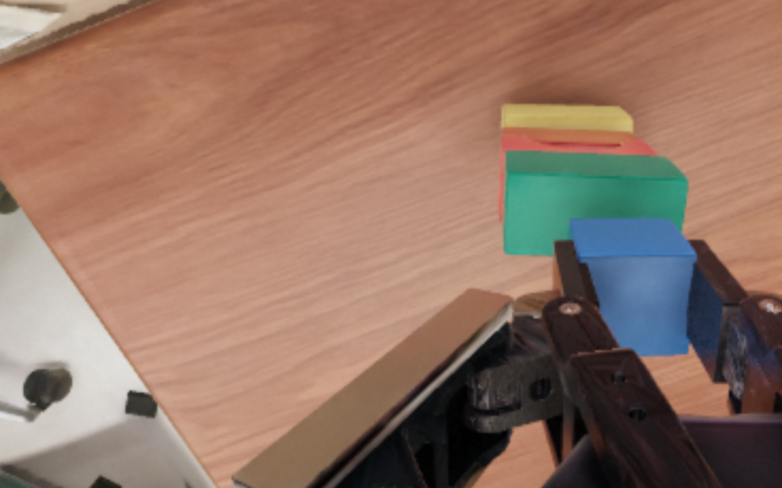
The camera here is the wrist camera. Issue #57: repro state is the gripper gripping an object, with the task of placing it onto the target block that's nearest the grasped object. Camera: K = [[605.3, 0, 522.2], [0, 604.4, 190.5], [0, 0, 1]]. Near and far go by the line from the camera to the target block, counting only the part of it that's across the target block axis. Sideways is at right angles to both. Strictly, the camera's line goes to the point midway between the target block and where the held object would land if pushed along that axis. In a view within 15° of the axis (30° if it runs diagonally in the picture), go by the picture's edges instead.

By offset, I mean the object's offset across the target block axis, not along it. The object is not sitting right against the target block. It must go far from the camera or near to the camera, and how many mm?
Near to the camera, by 8.0 mm.
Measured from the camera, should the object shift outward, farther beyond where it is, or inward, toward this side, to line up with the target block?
Inward
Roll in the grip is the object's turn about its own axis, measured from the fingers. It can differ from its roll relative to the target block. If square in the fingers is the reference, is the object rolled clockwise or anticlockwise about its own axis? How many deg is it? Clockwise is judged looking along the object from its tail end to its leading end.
0°
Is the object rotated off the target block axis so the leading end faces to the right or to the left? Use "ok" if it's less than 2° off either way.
ok
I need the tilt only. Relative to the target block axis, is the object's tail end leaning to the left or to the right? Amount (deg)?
Left, 1°
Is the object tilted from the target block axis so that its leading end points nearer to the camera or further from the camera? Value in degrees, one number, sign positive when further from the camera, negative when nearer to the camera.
2
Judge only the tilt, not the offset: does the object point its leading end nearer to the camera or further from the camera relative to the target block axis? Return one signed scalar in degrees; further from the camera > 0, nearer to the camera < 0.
2
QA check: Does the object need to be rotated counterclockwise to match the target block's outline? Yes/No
No
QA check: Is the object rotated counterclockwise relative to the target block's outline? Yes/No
Yes
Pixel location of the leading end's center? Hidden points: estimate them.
[616, 262]
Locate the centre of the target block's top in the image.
[595, 217]
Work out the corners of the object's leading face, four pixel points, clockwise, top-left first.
[568, 217], [670, 217], [663, 305], [565, 306]
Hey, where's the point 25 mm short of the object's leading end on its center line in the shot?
[633, 301]
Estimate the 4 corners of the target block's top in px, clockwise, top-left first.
[506, 172], [690, 178], [679, 259], [502, 256]
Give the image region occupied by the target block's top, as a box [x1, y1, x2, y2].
[502, 172, 690, 259]
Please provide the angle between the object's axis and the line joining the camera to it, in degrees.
26°
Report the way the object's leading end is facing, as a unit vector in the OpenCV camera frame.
[-0.03, -0.29, 0.96]
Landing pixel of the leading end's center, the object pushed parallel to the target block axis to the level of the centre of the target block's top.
[604, 237]
